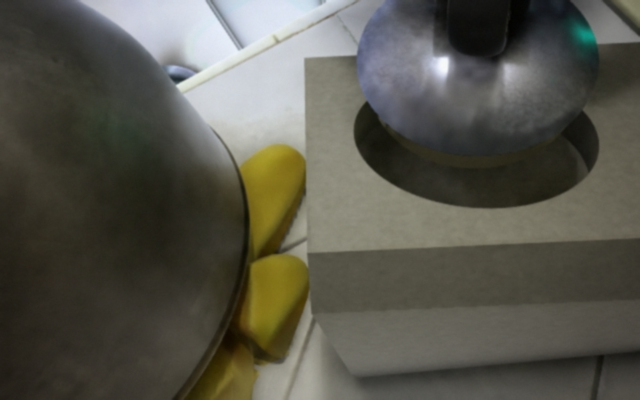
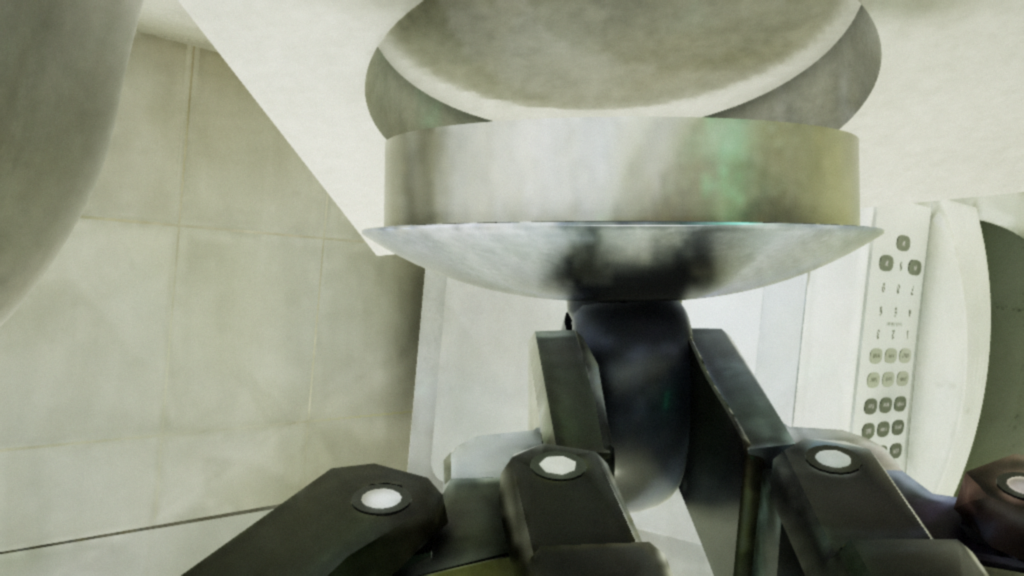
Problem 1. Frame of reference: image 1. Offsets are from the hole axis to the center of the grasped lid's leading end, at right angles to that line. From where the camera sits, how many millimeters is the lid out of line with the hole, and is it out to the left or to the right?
2.3 mm, to the left
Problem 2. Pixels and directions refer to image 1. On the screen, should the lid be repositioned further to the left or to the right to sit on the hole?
It should be repositioned further to the right.
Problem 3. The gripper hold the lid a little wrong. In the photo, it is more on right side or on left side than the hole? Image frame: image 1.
Left side
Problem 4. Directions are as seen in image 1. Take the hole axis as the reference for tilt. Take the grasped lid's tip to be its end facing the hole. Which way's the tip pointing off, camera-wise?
Away from the camera.
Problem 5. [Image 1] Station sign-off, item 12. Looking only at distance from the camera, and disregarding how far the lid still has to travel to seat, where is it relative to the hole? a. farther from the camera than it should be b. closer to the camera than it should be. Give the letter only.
a
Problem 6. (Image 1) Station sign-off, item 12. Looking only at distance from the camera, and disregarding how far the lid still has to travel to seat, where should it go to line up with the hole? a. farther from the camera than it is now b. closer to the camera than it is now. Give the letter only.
b
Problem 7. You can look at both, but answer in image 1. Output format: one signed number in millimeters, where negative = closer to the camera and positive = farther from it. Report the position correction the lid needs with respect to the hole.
-9.1
